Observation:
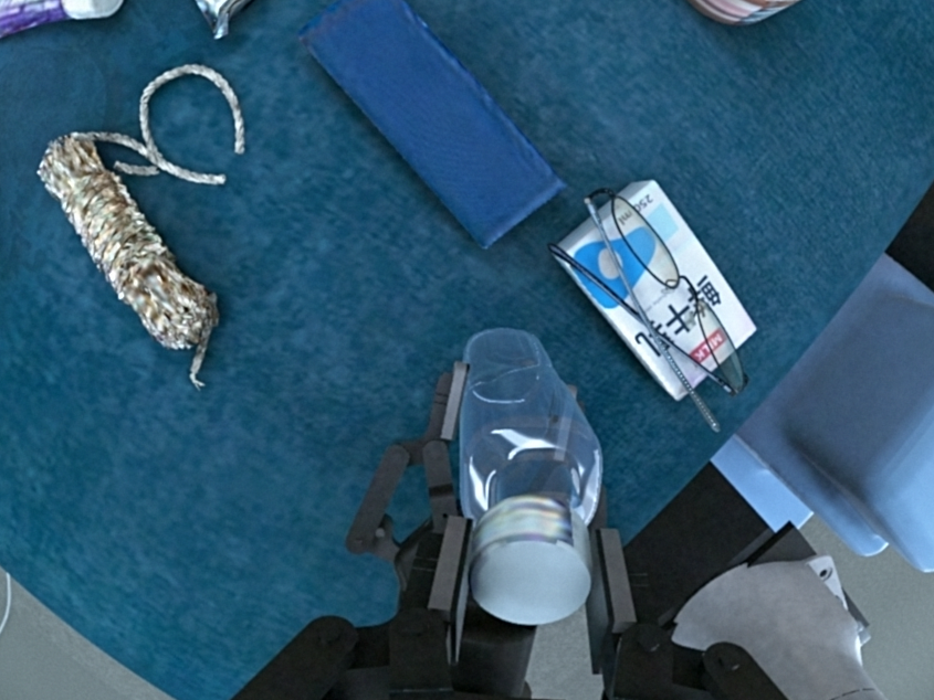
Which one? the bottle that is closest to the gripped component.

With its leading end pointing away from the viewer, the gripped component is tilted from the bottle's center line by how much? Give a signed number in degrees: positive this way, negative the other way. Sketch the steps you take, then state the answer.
Leading end at [531, 541]
10 mm back along its center line: [531, 565]
If it were straight, that would be at [535, 561]
The difference has a component of 2.7 px away from the viewer
At about 2.82 px/mm, that's 2.7 / 2.82 = 1.0 mm
Its back end leans asin(1.0 / 10) = 6° that way, so its leading end points toward the viewer
=> -6
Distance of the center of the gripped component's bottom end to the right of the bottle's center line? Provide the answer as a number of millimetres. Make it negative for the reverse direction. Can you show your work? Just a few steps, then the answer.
Leading end at [531, 541], bottle at [543, 529]
Gap along the axis ≈ 5.6 mm
Pushed straight on, it lands at [529, 531]
Its miss has a component of 14.1 px to the left
Scale that way ≈ 3.35 px/mm
Offset = 14.1 / 3.35 = 4.2 mm
=> -4.2
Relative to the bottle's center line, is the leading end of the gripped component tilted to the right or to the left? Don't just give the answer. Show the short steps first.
Leading end at [531, 541]
10 mm back along its center line: [531, 565]
If it were straight, that would be at [535, 561]
The difference has a component of 4.9 px to the left
At about 3.65 px/mm, that's 4.9 / 3.65 = 1.3 mm
Its back end leans asin(1.3 / 10) = 7° that way, so its leading end points to the right
=> Right
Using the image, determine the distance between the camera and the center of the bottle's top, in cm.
16.7 cm
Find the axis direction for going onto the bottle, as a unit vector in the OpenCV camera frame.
[-0.13, -0.26, 0.96]
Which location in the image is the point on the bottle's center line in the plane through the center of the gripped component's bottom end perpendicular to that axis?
[545, 539]
